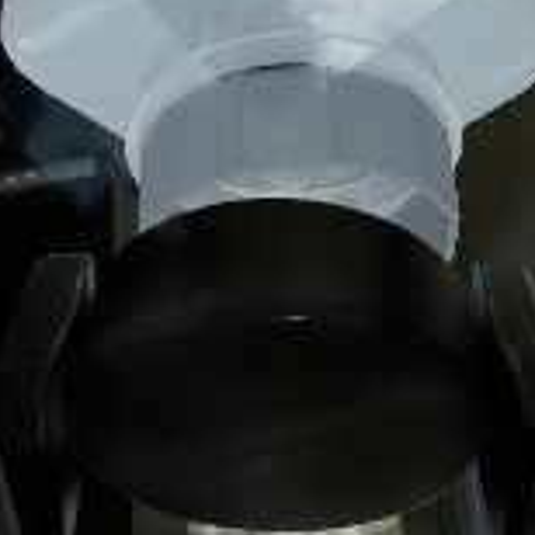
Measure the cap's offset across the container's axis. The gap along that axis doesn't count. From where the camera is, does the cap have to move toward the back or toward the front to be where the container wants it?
back
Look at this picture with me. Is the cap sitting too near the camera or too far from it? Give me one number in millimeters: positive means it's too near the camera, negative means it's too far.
+3.0 mm
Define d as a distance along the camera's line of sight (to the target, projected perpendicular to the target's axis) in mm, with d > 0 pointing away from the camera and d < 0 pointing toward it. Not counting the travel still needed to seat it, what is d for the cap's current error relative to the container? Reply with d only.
-3.0
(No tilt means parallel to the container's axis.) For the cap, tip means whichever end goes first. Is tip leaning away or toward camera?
away
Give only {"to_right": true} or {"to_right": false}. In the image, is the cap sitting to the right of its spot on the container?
{"to_right": false}
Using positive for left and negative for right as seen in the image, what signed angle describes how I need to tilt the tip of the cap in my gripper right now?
3°
